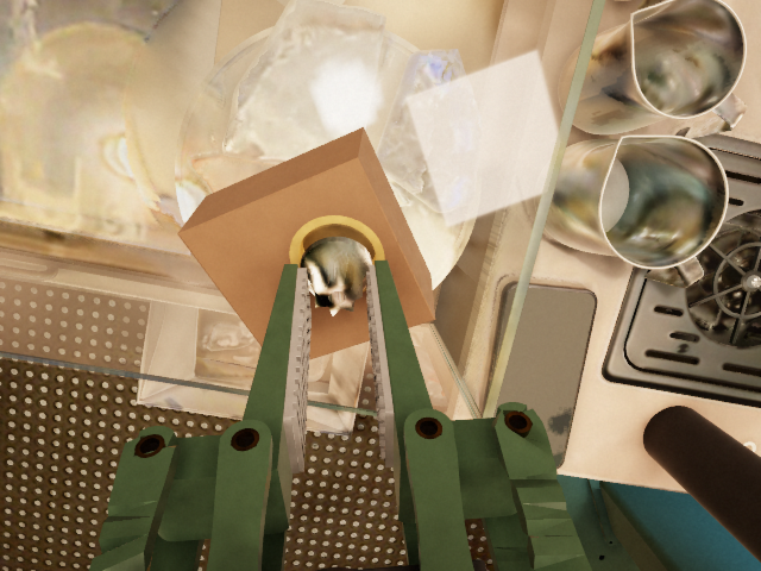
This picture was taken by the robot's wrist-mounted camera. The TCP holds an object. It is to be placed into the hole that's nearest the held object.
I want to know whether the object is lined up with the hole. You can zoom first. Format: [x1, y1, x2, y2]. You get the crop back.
[250, 180, 400, 330]
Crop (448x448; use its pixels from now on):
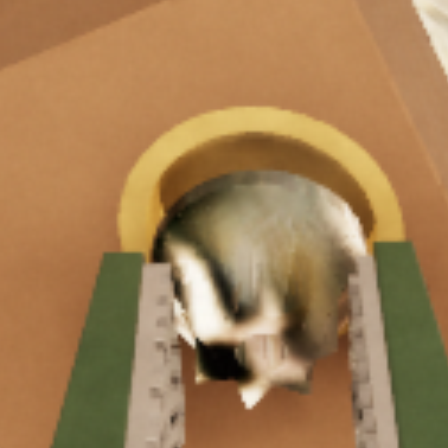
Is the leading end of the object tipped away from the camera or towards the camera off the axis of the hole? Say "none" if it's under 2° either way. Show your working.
If it were straight, the object would be seen about 33° from end-on
It's seen about 37° from end-on
Its back end leans 37 - 33 = 4° away from the camera, so its leading end points towards the camera
So: Towards
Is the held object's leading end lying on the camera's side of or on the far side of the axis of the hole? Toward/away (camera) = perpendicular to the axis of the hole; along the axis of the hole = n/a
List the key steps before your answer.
Leading end at [259, 260], hole at [261, 235]
Gap along the axis ≈ 3.2 mm
Pushed straight in, it lands at [262, 247]
Its miss has a component of 10.9 px away from the camera
Scale that way ≈ 6.71 px/mm
Offset = 10.9 / 6.71 = 1.6 mm
So: Far side
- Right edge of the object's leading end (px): [365, 272]
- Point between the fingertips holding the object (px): [264, 343]
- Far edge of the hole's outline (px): [243, 328]
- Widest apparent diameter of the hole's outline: 233 px
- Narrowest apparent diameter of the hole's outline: 197 px
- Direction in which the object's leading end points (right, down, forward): [-0.08, -0.62, 0.78]
